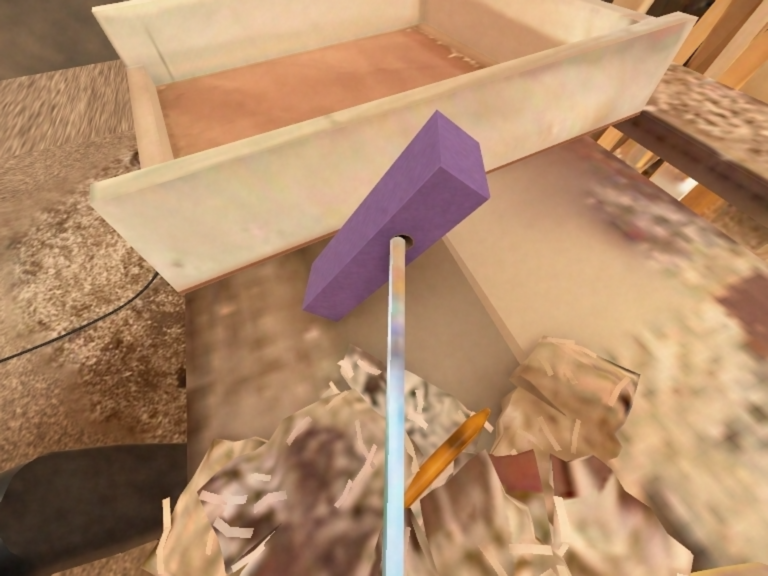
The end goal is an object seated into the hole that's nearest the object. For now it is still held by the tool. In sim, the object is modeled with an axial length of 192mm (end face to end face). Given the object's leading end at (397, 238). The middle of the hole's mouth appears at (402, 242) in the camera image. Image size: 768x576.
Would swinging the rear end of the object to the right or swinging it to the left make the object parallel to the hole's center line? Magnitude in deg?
left, 1 degree
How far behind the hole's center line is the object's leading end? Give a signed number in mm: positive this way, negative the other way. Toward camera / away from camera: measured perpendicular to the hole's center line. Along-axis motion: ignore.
-2.8
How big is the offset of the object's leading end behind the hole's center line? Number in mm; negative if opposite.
-2.8
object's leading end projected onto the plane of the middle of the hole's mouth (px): (397, 237)
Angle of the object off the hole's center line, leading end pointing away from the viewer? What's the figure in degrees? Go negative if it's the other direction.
-7
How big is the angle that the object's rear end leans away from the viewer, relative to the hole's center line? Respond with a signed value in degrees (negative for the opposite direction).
7
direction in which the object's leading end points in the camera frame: [0.03, -0.88, 0.47]
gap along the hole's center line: 0.6 mm
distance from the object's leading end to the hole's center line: 3.4 mm
